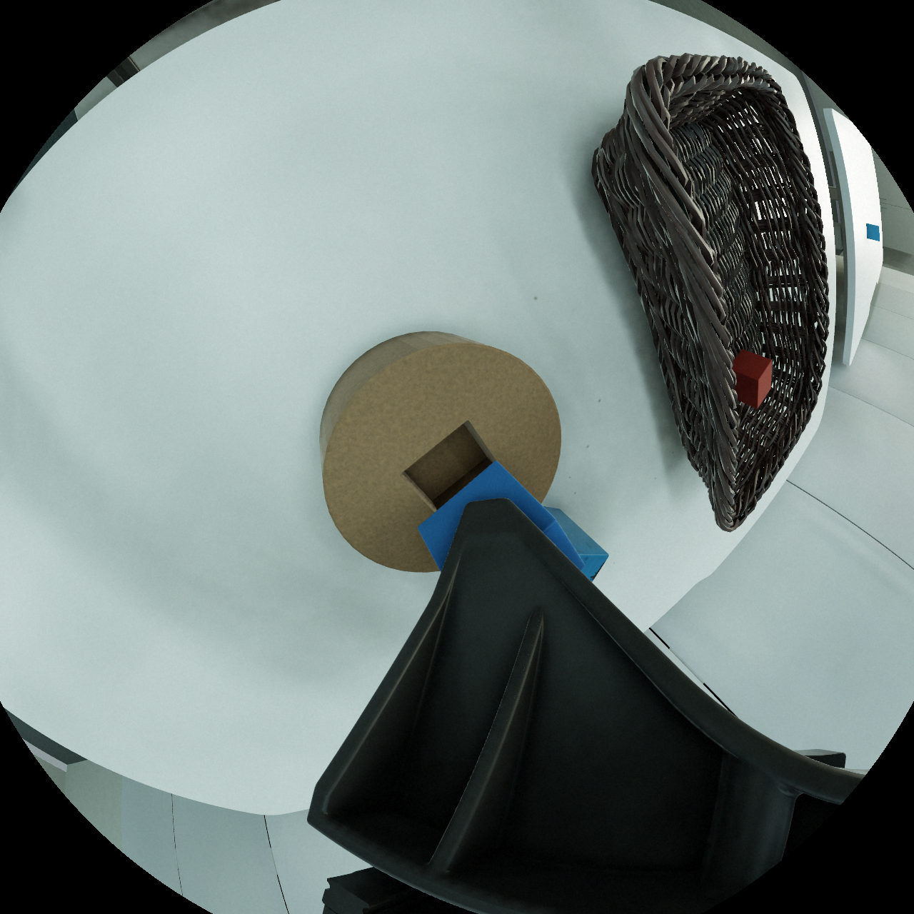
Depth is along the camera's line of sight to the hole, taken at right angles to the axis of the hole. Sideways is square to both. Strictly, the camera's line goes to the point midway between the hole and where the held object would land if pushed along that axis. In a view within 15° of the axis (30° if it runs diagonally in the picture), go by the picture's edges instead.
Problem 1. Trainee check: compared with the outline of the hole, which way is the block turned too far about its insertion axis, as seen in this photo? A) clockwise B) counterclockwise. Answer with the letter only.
B

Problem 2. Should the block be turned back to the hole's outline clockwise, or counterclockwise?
clockwise

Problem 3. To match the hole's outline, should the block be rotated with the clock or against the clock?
with

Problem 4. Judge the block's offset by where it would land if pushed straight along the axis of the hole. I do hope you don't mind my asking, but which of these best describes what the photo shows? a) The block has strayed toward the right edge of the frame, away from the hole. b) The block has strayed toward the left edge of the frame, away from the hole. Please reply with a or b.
b

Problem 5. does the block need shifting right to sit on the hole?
yes

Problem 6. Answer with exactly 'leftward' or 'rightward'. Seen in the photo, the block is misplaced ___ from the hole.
leftward

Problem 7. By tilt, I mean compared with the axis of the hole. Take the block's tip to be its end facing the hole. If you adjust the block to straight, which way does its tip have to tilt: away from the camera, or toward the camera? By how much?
Away from the camera, 4.7 degrees
